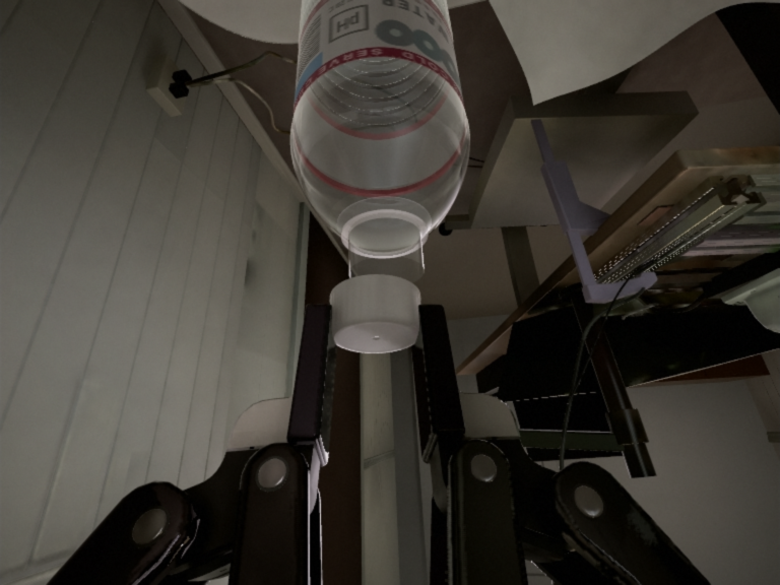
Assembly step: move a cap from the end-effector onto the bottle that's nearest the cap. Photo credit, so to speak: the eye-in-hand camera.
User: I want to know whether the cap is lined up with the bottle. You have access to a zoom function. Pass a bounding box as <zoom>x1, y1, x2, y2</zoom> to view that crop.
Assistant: <zoom>250, 180, 450, 380</zoom>
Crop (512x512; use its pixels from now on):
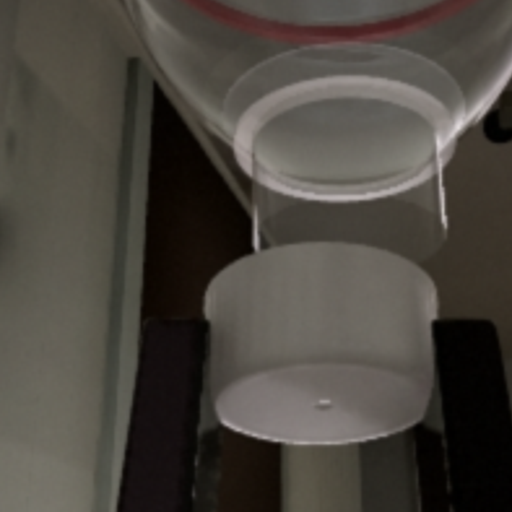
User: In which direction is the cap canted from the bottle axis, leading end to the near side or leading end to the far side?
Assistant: Far side
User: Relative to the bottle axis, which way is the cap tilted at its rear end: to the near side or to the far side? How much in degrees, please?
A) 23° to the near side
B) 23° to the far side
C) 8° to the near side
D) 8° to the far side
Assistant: C
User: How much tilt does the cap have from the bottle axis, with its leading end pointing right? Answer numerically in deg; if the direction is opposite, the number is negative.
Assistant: 0
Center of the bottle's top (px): (345, 151)
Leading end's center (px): (321, 305)
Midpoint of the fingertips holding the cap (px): (321, 368)
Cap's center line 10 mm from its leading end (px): (323, 382)
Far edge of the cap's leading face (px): (324, 355)
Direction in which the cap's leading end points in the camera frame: [-0.04, -0.87, 0.50]
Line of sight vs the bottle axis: 59°
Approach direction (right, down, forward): [-0.04, -0.92, 0.38]
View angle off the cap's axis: 61°
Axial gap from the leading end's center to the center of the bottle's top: 21 mm
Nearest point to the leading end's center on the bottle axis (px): (352, 304)
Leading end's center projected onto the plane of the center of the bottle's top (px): (317, 151)
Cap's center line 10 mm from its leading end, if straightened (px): (323, 386)
